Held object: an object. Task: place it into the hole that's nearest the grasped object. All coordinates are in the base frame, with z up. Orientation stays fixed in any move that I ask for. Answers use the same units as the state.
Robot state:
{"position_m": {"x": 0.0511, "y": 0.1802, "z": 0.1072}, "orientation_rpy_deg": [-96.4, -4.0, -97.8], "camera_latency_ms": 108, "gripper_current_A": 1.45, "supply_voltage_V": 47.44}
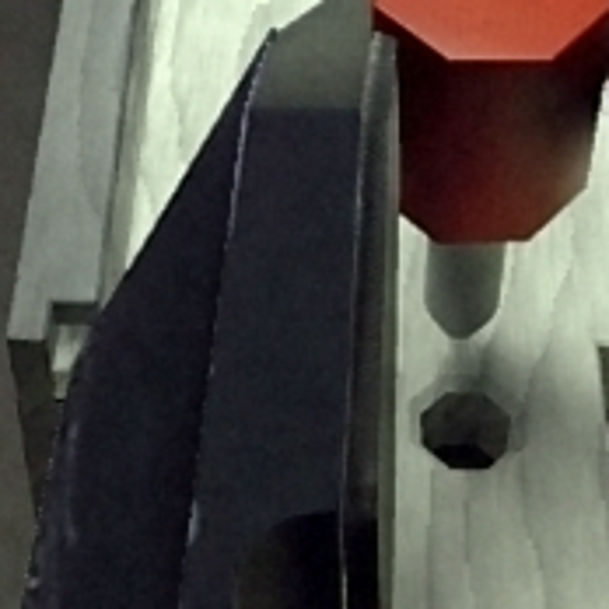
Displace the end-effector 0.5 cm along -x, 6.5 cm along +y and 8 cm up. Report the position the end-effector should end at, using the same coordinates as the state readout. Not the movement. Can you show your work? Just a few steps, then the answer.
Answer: Now at {"x": 0.0511, "y": 0.1802, "z": 0.1072}
Move by {"x": -0.0050, "y": 0.0650, "z": 0.0800}
x: 0.0511 - 0.0050 = 0.0461
y: 0.1802 + 0.0650 = 0.2452
z: 0.1072 + 0.0800 = 0.1872
So: {"x": 0.0461, "y": 0.2452, "z": 0.1872}
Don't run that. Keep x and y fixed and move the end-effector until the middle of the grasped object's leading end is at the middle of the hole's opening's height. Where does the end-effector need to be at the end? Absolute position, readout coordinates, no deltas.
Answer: {"x": 0.0511, "y": 0.1802, "z": 0.1040}
